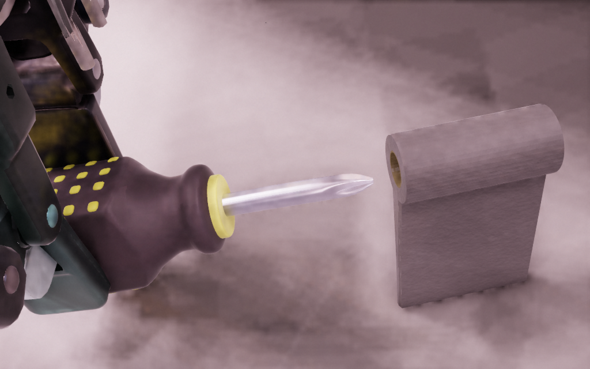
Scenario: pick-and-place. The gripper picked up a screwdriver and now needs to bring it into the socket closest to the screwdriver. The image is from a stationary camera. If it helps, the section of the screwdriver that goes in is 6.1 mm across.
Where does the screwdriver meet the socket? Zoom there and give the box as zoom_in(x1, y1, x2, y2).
zoom_in(270, 110, 430, 270)
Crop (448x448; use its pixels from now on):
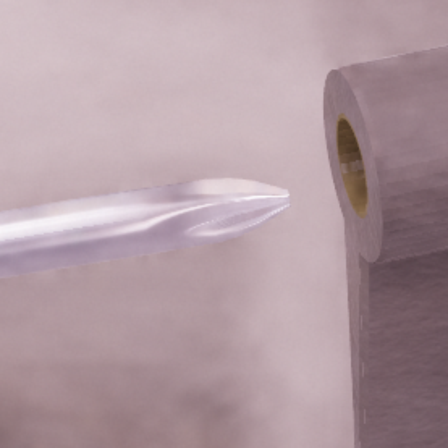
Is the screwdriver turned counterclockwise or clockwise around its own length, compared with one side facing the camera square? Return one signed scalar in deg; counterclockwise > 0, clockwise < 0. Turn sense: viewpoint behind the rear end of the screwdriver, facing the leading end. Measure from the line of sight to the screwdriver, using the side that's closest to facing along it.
-27
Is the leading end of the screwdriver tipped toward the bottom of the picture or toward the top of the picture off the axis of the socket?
Down
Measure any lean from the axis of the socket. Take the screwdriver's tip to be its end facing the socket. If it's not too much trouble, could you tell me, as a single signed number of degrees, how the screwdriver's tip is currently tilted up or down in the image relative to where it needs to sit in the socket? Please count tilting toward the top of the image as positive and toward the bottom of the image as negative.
-2°
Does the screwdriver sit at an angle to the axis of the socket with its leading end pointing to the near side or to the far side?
Near side
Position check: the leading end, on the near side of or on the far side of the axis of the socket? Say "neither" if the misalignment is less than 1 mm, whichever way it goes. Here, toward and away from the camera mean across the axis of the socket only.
neither
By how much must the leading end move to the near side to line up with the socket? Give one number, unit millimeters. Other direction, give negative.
1
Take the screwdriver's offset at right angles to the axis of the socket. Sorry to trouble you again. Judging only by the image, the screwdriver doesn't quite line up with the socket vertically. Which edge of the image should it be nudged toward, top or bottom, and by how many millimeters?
Top, 2 mm
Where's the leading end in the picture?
(289, 198)
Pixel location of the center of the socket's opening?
(351, 166)
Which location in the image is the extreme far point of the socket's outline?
(341, 168)
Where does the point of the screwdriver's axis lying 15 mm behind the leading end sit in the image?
(126, 224)
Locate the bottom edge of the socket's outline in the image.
(361, 214)
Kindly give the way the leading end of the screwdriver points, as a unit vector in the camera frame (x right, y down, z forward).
[0.97, -0.16, -0.15]
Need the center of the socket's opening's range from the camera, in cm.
16.3 cm
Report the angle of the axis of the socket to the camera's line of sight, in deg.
77
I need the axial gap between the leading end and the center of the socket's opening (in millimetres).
6
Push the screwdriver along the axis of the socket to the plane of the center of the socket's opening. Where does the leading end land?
(354, 184)
